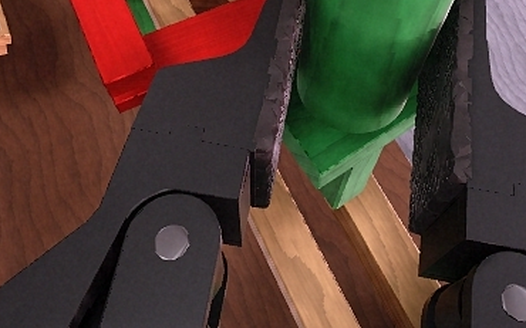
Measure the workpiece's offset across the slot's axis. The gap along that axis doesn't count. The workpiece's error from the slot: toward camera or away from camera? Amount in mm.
Away from camera, 4.9 mm.
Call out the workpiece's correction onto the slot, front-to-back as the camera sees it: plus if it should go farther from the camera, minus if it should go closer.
-4.9 mm
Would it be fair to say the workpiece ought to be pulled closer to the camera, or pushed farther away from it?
pulled
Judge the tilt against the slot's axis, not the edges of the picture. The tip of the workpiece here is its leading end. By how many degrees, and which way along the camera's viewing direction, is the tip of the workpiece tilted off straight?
4° toward the camera
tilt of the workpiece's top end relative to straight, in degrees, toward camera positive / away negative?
-4°
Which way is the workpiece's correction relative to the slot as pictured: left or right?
Left
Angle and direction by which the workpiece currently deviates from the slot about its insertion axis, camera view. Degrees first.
6° counterclockwise
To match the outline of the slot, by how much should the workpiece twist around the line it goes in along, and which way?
Clockwise, 6°.
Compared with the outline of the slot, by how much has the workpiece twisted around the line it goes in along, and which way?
Anticlockwise, 6°.
